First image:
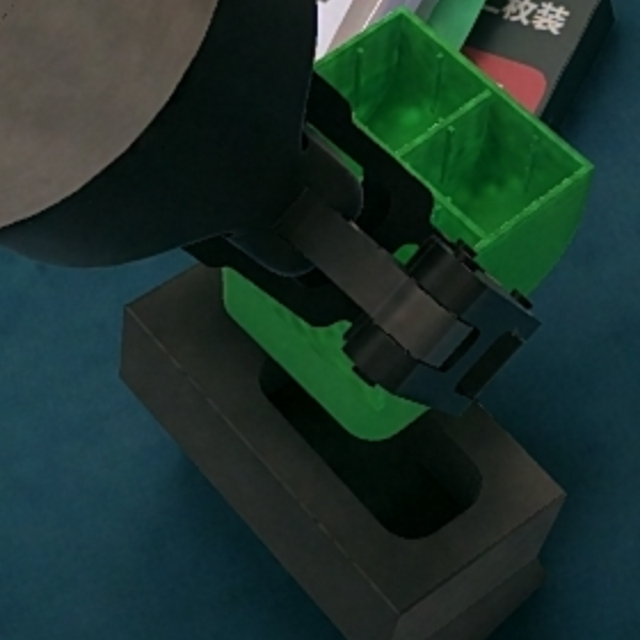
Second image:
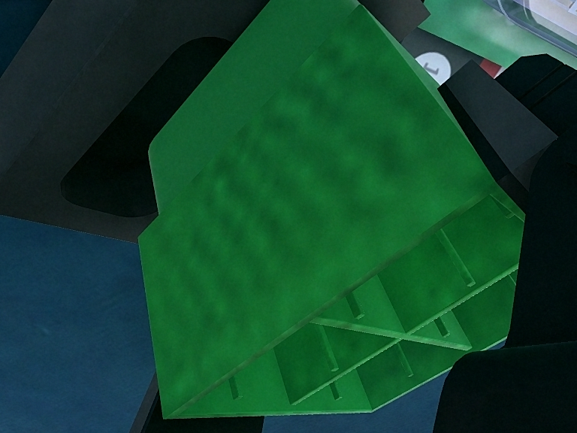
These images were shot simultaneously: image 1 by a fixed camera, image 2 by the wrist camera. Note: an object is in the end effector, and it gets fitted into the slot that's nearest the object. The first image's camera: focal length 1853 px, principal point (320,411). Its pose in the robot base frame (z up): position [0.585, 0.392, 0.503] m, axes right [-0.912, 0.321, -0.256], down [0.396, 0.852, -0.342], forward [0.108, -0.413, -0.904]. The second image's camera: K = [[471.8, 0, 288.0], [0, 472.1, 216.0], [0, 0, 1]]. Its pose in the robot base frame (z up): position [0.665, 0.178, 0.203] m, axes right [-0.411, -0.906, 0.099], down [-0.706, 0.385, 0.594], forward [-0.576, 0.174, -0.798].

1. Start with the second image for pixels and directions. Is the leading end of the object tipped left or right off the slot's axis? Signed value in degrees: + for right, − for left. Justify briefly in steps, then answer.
Leading end at (258,99)
50 mm back along its center line: (335,283)
If it were straight, that would be at (336,294)
The difference has a component of 1.3 px left
At about 5.8 px/mm, that's 1.3 / 5.8 = 0.2 mm
Its tail end leans asin(0.2 / 50) = 0° that way
Final answer: 0
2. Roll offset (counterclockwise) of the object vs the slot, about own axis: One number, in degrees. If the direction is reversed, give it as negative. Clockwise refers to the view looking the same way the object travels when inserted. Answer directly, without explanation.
2
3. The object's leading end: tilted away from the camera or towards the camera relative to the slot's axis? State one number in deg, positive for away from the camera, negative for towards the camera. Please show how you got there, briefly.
If it were straight, the object would be seen about 46° from end-on
It's seen about 40° from end-on
Its tail end leans 46 - 40 = 6° towards the camera, so its leading end points away from the camera
Final answer: 6
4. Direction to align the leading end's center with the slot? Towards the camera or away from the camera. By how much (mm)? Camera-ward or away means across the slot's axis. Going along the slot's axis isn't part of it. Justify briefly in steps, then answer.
The second image: leading end at (258,99), slot at (167,143)
The first image: leading end at (331,341), slot at (369,429)
Let g be the gap along the axis, d the offset away from the second image's camera, and s the offset to the right in the second image
s ≈ 23.2 mm
In the second image it looks -5.7 mm out along the axis: 0.74 g + 0.67 d - 0.09 s = -5.7
In the first image it looks -14.8 mm across the axis (right is positive): 0.95 d - 0.3 s = -14.8
Solving: g = 2.6 mm, d = -8.3 mm
Final answer: away, 8.3 mm
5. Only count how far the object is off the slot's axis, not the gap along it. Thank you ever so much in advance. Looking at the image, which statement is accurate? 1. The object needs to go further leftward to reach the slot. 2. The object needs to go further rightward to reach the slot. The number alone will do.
1
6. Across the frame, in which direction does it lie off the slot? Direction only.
right
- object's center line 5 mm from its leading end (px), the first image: (331,330)
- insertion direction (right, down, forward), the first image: [-0.12, 0.52, 0.85]
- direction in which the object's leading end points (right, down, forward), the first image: [-0.03, 0.51, 0.86]
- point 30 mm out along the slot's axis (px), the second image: (193,248)
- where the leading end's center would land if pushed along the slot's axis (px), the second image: (255,91)
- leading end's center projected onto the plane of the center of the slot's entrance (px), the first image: (329,347)
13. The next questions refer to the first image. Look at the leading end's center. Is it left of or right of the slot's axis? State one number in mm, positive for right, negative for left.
-14.2
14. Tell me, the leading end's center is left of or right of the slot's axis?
left
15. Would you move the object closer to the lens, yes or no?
Yes
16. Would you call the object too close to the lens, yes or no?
No
